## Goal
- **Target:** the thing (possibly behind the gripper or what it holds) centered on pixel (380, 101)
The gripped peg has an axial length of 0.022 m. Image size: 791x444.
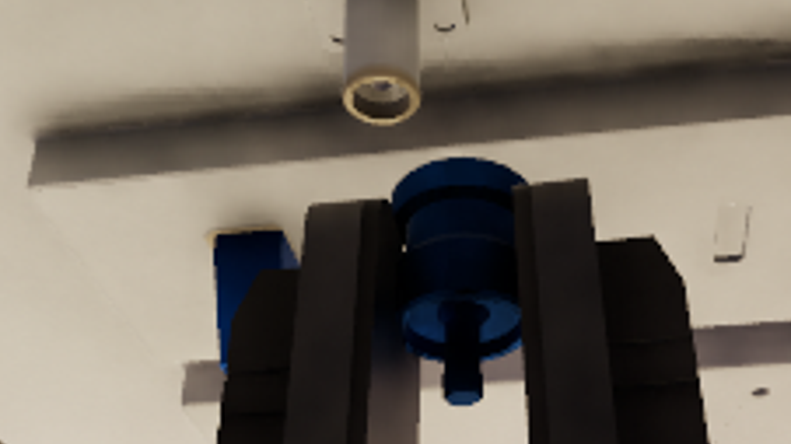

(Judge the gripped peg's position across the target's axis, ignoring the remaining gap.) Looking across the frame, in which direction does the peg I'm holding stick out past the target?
To the right.
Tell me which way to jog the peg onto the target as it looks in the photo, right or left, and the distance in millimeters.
Left, 8.4 millimeters
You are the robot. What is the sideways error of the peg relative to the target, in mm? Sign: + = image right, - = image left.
+8.4 mm
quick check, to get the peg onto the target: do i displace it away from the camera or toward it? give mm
away from the camera, 2.0 mm
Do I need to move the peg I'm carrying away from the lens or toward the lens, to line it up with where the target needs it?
I need to move it away from the lens.
